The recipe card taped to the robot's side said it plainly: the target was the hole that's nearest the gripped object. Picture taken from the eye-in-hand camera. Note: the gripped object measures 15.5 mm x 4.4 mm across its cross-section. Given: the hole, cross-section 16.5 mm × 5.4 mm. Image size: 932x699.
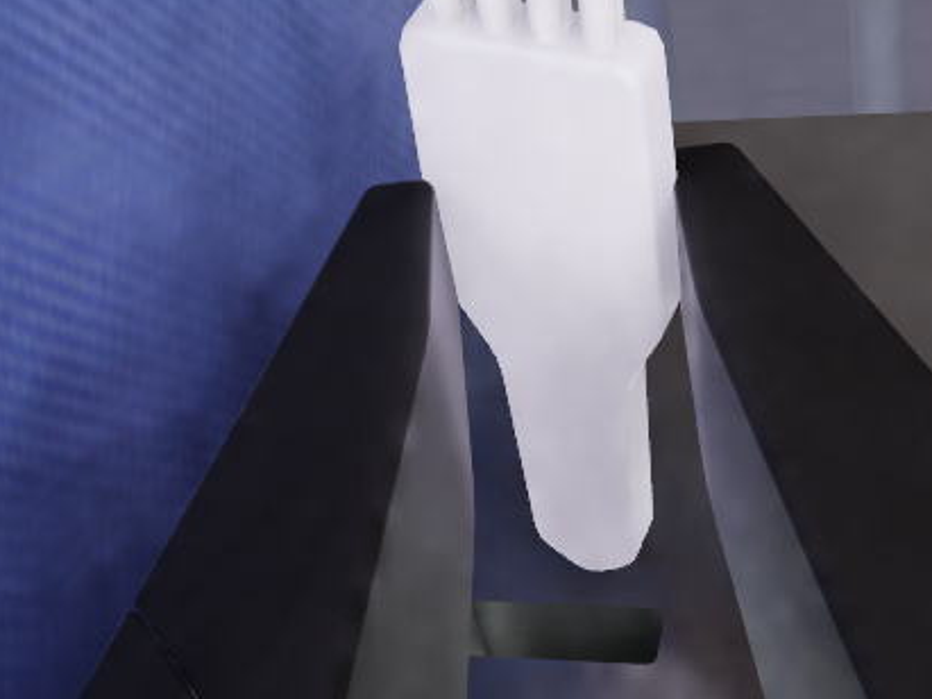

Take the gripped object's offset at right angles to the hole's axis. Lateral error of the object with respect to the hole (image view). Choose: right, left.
Right
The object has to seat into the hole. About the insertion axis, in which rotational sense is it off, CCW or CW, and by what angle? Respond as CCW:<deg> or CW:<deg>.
CW:12.2
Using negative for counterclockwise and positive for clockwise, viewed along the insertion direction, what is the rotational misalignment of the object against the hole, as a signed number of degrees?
+12.2°
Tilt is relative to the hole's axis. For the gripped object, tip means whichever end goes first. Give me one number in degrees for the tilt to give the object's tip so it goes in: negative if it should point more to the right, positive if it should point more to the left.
-3.5°
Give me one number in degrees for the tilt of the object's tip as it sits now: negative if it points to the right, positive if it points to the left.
+3.5°
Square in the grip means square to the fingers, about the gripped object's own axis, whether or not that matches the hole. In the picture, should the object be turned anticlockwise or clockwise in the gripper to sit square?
anticlockwise
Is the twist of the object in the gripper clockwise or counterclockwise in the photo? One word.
clockwise
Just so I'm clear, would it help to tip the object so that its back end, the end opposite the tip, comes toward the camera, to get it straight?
No
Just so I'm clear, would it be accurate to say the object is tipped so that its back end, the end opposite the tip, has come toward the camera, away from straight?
Yes
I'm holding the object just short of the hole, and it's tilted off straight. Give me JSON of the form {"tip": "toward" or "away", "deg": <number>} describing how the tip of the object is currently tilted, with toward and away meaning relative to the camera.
{"tip": "away", "deg": 7.3}
